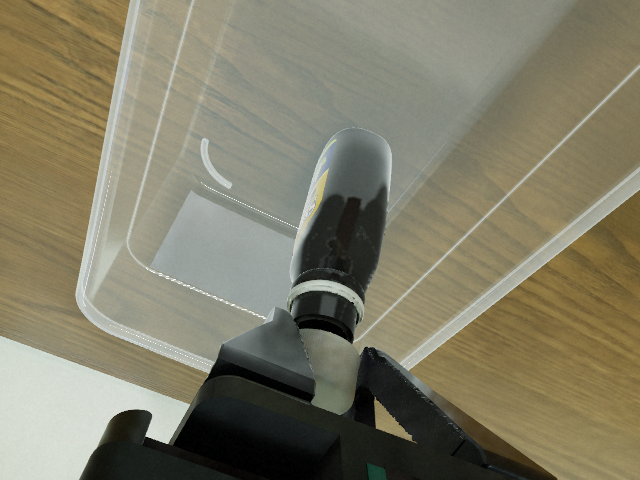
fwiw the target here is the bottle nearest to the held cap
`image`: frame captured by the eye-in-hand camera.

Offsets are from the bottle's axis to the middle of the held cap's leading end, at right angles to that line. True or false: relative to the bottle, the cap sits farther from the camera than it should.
False
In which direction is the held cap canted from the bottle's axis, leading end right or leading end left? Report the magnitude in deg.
Right, 1°
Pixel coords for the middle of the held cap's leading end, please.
[316, 354]
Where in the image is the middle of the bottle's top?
[319, 336]
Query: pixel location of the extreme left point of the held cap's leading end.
[274, 346]
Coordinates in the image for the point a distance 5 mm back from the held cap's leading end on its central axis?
[314, 367]
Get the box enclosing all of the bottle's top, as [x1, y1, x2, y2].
[286, 315, 353, 355]
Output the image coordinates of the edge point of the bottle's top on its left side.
[286, 330]
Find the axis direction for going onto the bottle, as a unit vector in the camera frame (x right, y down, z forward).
[0.15, -0.68, 0.71]
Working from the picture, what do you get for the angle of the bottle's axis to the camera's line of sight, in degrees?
55°
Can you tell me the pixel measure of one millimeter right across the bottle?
2.8
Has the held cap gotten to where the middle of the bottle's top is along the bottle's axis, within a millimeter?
No
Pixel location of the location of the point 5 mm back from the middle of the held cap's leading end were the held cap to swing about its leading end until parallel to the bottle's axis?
[314, 367]
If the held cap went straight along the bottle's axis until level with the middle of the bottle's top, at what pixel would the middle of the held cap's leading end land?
[321, 331]
